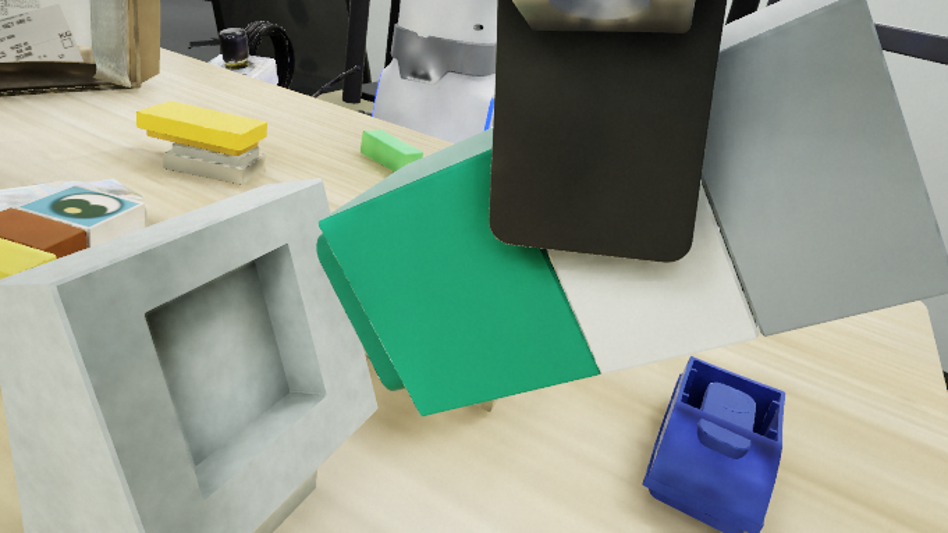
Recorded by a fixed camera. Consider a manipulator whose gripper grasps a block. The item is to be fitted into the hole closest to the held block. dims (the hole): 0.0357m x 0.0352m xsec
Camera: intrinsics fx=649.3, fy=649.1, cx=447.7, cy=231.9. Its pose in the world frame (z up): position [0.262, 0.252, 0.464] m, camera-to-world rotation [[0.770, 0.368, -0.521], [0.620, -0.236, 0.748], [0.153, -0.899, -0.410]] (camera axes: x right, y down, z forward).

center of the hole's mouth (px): (249, 360)
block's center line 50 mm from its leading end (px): (695, 181)
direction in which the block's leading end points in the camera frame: [-0.85, 0.31, 0.42]
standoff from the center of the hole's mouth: 33 mm
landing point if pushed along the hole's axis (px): (240, 288)
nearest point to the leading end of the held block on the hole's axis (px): (395, 370)

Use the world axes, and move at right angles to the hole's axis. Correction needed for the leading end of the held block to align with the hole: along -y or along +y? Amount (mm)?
-y, 2 mm

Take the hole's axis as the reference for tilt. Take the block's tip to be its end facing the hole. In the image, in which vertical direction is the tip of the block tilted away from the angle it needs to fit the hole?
Down

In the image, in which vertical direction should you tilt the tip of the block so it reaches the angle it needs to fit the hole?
Up

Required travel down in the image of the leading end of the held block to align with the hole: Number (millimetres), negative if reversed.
14

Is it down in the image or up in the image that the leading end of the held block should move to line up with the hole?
down

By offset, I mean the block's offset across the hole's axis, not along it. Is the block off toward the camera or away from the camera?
toward the camera

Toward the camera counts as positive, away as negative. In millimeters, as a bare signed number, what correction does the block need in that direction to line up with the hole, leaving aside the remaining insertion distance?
-4

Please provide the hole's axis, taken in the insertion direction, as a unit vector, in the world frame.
[-0.91, -0.19, -0.37]

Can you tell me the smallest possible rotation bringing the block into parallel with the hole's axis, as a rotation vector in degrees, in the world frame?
[0, 14, -6]

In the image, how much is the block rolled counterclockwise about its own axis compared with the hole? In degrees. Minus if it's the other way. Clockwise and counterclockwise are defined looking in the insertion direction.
3.2

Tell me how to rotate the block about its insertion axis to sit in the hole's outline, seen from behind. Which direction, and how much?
Clockwise, 3.2 degrees

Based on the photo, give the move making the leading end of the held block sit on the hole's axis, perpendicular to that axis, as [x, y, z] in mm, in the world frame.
[5.6, -1.6, -12.7]
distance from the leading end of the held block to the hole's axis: 14 mm
